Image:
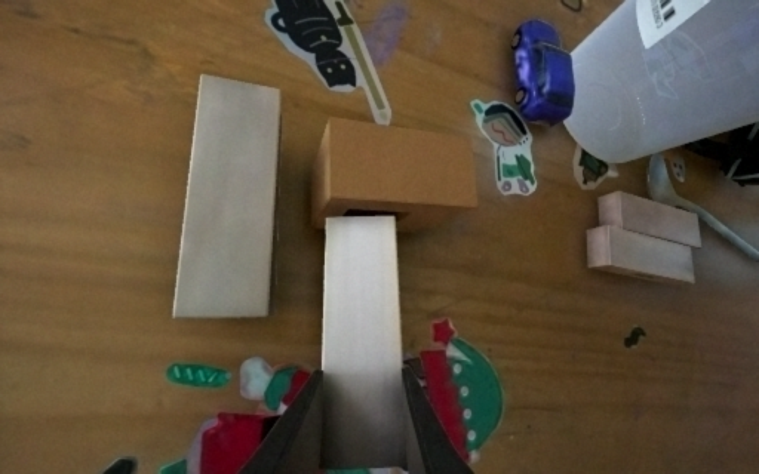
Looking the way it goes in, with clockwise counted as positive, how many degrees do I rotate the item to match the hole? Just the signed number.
+17
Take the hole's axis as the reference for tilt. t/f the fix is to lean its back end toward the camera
false
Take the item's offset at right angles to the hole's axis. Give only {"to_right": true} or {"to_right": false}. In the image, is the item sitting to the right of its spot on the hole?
{"to_right": false}
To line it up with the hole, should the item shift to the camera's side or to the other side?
the other side
